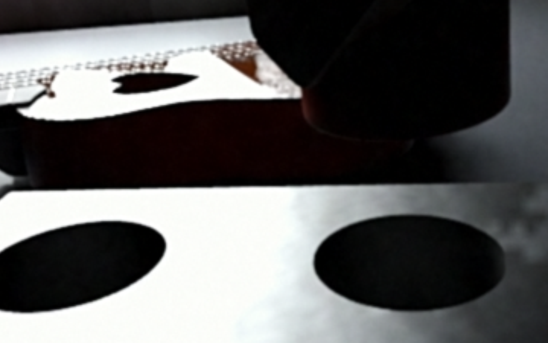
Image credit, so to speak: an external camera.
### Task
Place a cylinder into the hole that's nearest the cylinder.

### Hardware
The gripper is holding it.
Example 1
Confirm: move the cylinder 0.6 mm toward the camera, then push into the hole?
No. Tilt the cylinder's tail end 3.9 degrees right, pivoting on its bottom. Then make that move, and push it straight in.
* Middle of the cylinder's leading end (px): (405, 106)
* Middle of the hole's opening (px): (408, 256)
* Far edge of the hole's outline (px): (408, 213)
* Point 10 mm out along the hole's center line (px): (408, 197)
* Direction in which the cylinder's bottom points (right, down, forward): [0.12, 0.92, 0.38]
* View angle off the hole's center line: 60.2 degrees
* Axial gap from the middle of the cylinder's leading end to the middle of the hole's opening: 23.9 mm
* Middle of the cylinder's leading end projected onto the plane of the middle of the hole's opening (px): (406, 254)
